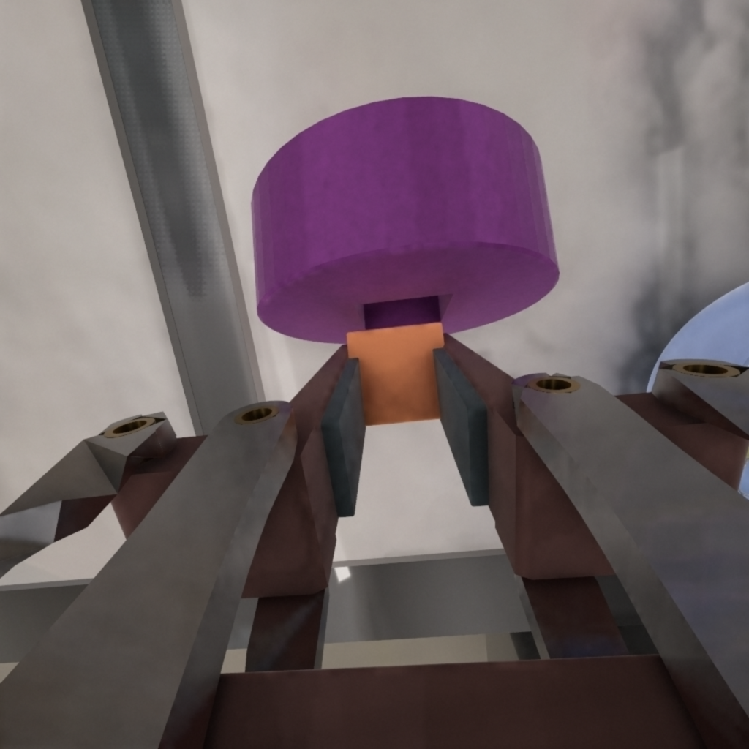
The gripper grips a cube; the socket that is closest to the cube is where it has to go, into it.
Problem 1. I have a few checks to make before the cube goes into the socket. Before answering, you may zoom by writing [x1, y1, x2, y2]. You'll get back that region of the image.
[280, 240, 520, 480]
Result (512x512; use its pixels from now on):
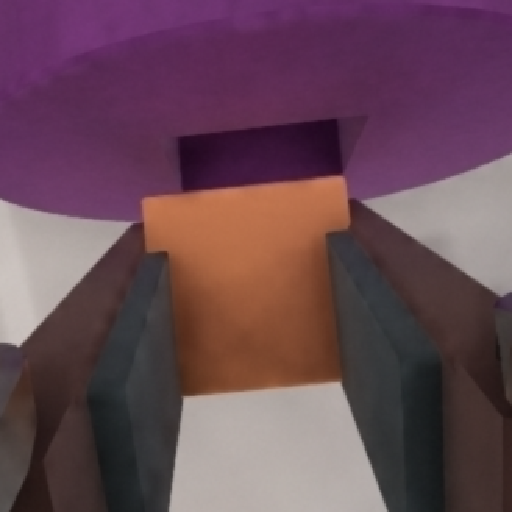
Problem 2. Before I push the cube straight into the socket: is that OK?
No. Shift the cube 0.40 cm to the right and 0.42 cm further from the camera. Then guide it straight in.
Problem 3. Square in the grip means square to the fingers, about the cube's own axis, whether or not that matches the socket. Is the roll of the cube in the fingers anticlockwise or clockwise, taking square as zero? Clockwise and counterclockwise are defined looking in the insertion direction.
Clockwise
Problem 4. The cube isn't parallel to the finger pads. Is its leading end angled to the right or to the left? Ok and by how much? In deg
0 degrees
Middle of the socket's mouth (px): [262, 158]
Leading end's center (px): [241, 209]
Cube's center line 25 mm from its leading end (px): [258, 370]
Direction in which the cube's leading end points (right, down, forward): [-0.10, -0.99, 0.10]
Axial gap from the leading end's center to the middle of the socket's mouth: 0.88 cm
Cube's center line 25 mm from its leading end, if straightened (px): [258, 370]
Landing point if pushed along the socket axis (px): [236, 154]
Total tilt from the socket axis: 0 degrees
